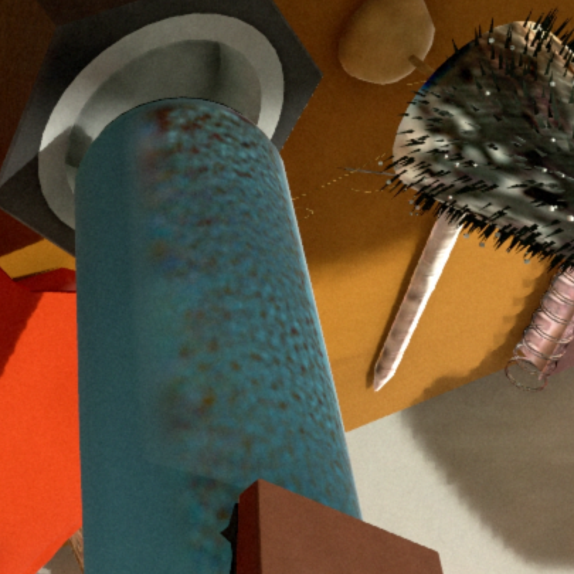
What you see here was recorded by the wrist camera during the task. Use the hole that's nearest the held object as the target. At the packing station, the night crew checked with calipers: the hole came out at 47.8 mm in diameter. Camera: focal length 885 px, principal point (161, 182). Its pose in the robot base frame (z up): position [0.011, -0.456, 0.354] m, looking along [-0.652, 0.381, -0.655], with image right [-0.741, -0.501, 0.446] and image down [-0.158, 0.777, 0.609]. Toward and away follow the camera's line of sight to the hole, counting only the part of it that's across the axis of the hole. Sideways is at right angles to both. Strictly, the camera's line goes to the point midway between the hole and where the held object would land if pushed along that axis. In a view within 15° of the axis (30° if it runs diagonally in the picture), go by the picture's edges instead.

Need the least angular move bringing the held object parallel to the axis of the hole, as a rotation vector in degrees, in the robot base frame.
[14, -18, 0]

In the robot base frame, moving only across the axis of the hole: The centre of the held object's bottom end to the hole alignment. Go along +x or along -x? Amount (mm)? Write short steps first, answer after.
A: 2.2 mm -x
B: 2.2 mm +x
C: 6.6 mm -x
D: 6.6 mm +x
Move right ≈ 2.5 mm, along [-0.47, -0.88, 0.00]
Move to the far side ≈ 1.2 mm, along [-0.88, 0.47, 0.00]
x: 2.5 × -0.47 + 1.2 × -0.88 = -2.2 mm
Answer: A

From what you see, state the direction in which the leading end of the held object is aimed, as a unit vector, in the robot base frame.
[-0.30, -0.23, -0.92]

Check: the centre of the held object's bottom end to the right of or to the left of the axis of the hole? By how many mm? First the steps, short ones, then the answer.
Leading end at (176, 167), hole at (167, 135)
Gap along the axis ≈ 9.9 mm
Pushed straight in, it lands at (155, 139)
Its miss has a component of 11.6 px left
Scale that way ≈ 4.59 px/mm
Offset = 11.6 / 4.59 = 2.5 mm
Answer: 2.5 mm left

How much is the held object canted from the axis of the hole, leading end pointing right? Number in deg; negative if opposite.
20

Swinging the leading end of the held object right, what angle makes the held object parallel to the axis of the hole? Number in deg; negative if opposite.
-20

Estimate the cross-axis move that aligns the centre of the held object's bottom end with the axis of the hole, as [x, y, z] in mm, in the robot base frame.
[-2.2, -1.7, 0.0]

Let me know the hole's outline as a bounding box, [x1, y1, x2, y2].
[65, 39, 261, 220]

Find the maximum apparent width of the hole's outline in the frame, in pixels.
220

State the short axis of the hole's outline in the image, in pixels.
150

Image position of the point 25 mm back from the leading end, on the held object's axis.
(187, 256)

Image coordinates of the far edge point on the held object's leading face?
(213, 222)

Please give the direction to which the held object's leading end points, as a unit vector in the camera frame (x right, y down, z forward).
[-0.07, -0.70, 0.71]

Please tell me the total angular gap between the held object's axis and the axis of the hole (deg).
22
